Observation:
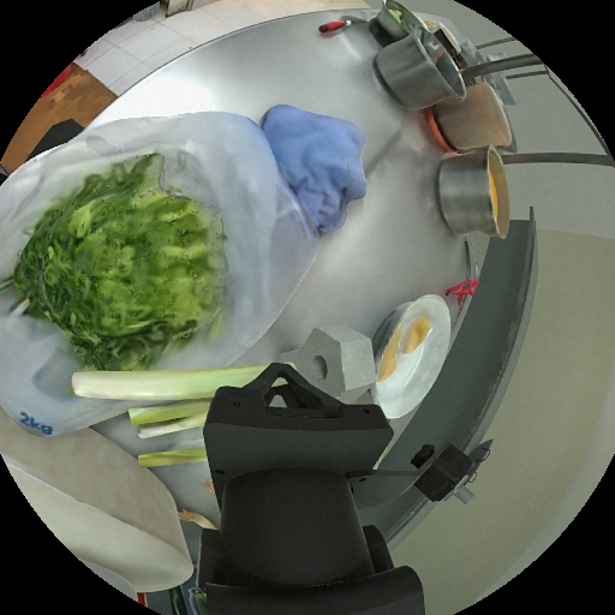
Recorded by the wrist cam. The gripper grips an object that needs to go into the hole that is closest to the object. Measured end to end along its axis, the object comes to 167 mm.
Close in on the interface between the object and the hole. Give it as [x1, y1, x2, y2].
[180, 290, 340, 450]
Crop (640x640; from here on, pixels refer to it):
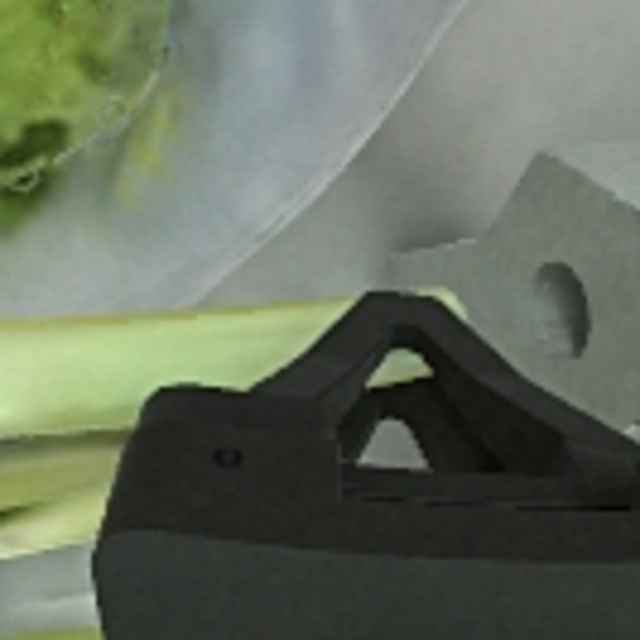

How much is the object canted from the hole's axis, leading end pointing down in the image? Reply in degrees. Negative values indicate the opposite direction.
0

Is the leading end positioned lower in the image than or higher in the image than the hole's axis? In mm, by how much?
lower, 0.4 mm

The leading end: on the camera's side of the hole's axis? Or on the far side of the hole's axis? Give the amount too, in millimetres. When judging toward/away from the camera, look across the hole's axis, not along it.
far side, 2.3 mm
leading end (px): (456, 328)
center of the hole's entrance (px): (558, 312)
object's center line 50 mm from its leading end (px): (202, 357)
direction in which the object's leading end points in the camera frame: [0.87, 0.00, 0.49]
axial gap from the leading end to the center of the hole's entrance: 22.7 mm
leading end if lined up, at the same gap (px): (460, 326)
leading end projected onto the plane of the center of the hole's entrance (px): (552, 314)
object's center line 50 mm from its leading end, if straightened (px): (203, 356)
